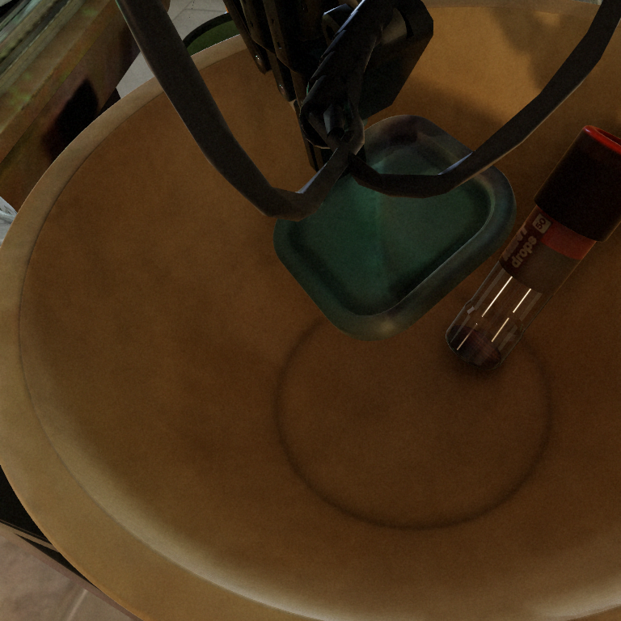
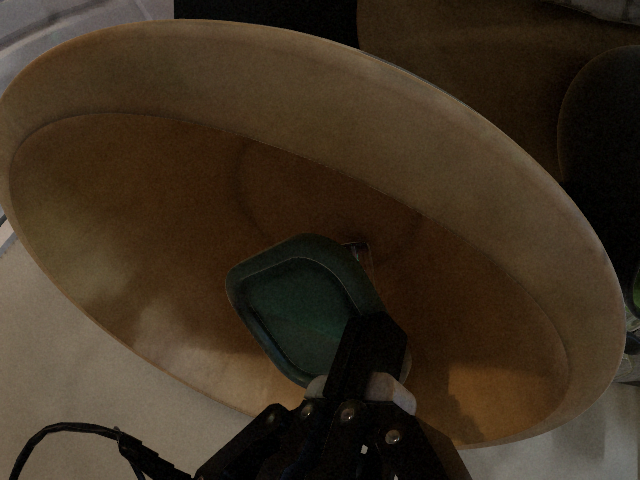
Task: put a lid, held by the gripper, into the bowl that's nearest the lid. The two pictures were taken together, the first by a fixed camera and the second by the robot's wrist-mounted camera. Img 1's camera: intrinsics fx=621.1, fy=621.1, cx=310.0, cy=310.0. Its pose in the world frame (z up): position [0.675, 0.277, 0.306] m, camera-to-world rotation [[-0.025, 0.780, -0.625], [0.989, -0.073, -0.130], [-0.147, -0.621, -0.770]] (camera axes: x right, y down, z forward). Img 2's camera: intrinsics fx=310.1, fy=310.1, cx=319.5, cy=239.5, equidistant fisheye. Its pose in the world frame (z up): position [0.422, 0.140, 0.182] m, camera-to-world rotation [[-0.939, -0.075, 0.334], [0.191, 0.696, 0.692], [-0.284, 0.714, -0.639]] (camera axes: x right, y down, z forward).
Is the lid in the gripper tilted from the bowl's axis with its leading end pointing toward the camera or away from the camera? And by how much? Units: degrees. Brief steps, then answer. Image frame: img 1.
Leading end at (387,225)
10 mm back along its center line: (379,212)
If it were straight, that would be at (386,207)
The difference has a component of 3.1 px toward the camera
At about 1.6 px/mm, that's 3.1 / 1.6 = 1.9 mm
Its back end leans asin(1.9 / 10) = 11° that way, so its leading end points away from the camera
Answer: Away, 11°
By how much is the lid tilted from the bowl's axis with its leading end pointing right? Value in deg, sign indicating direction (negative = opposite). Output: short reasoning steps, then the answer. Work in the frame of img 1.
Leading end at (387,225)
10 mm back along its center line: (379,212)
If it were straight, that would be at (386,207)
The difference has a component of 7.3 px left
At about 2.37 px/mm, that's 7.3 / 2.37 = 3.1 mm
Its back end leans asin(3.1 / 10) = 18° that way, so its leading end points right
Answer: +18
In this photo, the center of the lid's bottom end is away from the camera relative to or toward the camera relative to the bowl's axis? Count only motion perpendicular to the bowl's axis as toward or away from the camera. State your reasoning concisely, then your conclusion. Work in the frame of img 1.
Img 1: leading end at (387,225), bowl at (407,301)
Img 2: leading end at (312,324), bowl at (284,291)
Let g be the gap along the axis, d the offset away from img 1's camera, and s the offset to the right in img 1
s ≈ -6.8 mm
In img 1 it looks 33.7 mm out along the axis: 0.63 g + 0.77 d + 0.02 s = 33.7
In img 2 it looks 10.2 mm out along the axis: 0.88 g - 0.22 d + 0.42 s = 10.2
Solving: g = 21.4 mm, d = 26.4 mm
Answer: Away
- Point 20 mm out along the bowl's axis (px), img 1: (406,270)
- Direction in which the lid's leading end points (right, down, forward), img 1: [0.45, 0.41, 0.79]
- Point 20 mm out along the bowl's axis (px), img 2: (272,319)
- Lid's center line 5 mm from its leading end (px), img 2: (307,330)
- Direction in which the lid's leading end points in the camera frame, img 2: [0.50, -0.44, 0.75]
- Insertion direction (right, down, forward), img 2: [0.28, -0.71, 0.64]
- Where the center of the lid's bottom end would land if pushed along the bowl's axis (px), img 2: (324,291)
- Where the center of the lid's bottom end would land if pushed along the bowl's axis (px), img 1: (389,258)
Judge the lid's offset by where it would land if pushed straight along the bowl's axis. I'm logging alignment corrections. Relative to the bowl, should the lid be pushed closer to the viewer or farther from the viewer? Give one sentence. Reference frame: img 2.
It should be pushed farther from the viewer.
